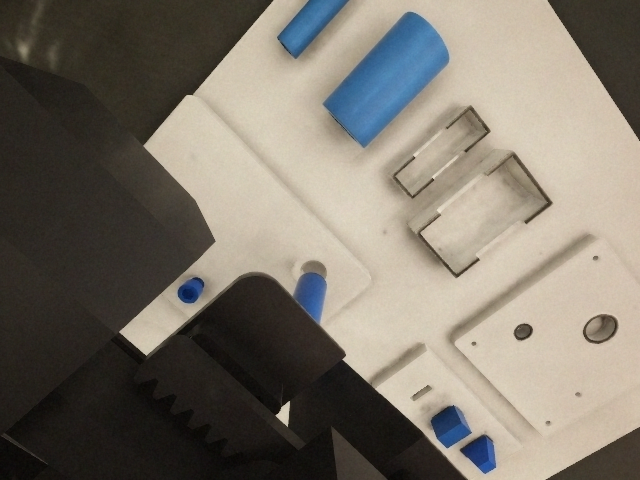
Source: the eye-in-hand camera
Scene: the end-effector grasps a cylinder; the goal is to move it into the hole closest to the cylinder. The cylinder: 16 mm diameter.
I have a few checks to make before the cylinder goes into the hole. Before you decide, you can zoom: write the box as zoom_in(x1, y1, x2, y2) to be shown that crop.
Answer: zoom_in(280, 220, 390, 330)
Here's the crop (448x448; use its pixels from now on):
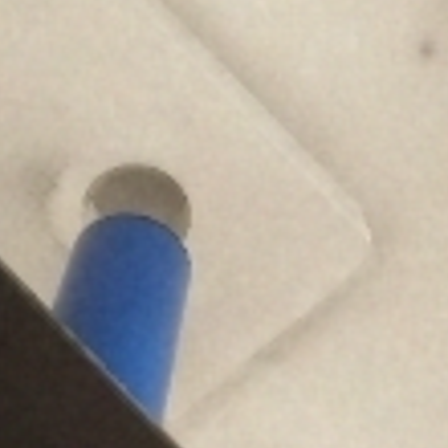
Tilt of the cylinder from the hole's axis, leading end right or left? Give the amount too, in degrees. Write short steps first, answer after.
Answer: Leading end at (130, 265)
20 mm back along its center line: (106, 355)
If it were straight, that would be at (122, 339)
The difference has a component of 13.9 px left
At about 8.62 px/mm, that's 13.9 / 8.62 = 1.6 mm
Its tail end leans asin(1.6 / 20) = 5° that way, so its leading end points right
Answer: Right, 5 degrees
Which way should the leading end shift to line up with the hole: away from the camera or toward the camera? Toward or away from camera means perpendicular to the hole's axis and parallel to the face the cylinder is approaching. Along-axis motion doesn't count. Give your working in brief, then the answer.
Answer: Leading end at (130, 265), hole at (134, 216)
Gap along the axis ≈ 30.7 mm
Pushed straight in, it lands at (140, 178)
Its miss has a component of 38.4 px toward the camera
Scale that way ≈ 6.12 px/mm
Offset = 38.4 / 6.12 = 6.3 mm
Answer: Away
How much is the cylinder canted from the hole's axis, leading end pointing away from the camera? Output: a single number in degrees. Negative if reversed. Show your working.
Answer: Leading end at (130, 265)
20 mm back along its center line: (106, 355)
If it were straight, that would be at (122, 339)
The difference has a component of 18.0 px away from the camera
At about 7.71 px/mm, that's 18.0 / 7.71 = 2.3 mm
Its tail end leans asin(2.3 / 20) = 7° that way, so its leading end points toward the camera
Answer: -7
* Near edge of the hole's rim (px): (140, 164)
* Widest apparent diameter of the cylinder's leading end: 123 px
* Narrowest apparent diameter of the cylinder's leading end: 105 px
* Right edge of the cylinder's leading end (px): (191, 275)
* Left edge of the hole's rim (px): (79, 210)
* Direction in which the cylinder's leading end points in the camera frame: [0.12, -0.40, 0.91]
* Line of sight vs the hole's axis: 23 degrees
